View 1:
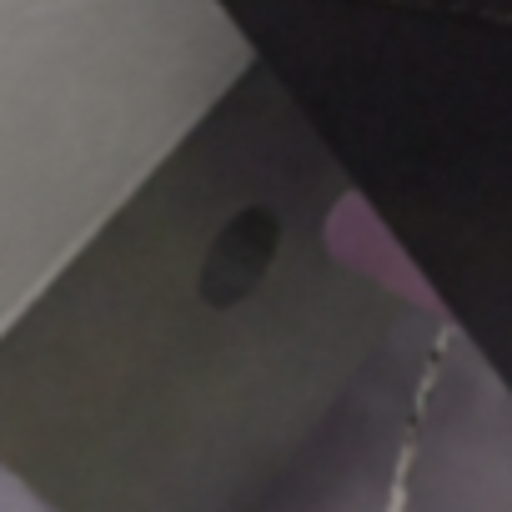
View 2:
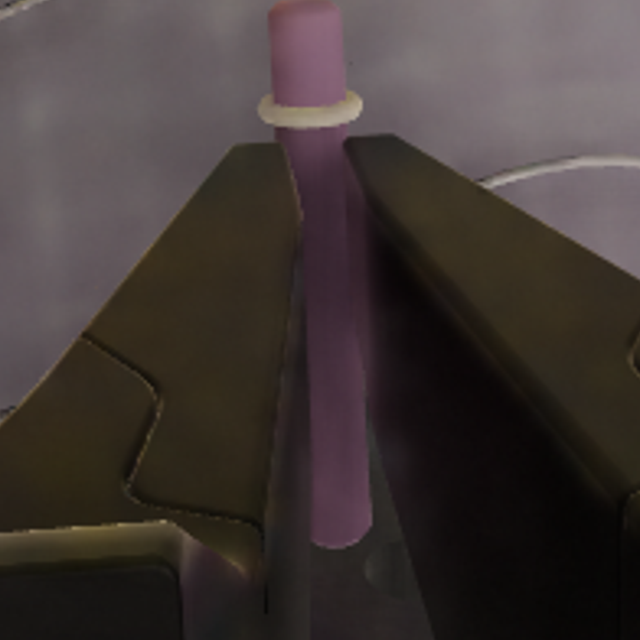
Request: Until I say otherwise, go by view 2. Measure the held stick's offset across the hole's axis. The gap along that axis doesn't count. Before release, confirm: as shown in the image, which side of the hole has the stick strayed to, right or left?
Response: Left
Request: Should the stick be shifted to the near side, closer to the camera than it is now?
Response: No
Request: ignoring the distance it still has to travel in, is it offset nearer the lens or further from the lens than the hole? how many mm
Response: nearer the lens, 2.4 mm
